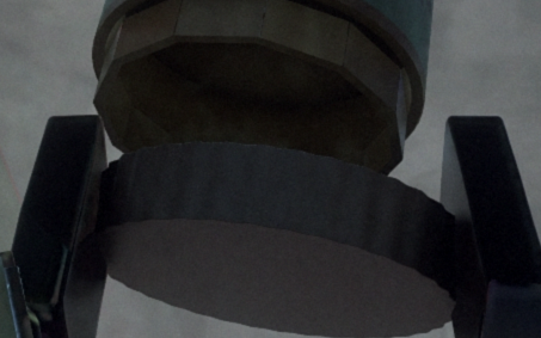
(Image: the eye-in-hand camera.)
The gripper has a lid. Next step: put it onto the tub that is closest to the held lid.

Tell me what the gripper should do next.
Tilt the lid's rear end 10° towards the camera, pivoting on its leading end. Move the lid 6.1 mm left and 4.6 mm towards the camera. Then push it straight on.
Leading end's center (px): (276, 214)
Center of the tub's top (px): (245, 131)
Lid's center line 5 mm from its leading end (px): (271, 249)
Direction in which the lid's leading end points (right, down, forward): [0.20, -0.88, 0.44]
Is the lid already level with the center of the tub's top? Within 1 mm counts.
No
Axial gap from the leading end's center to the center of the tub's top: 9.1 mm
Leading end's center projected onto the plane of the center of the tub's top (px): (286, 157)
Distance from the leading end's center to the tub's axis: 7.6 mm
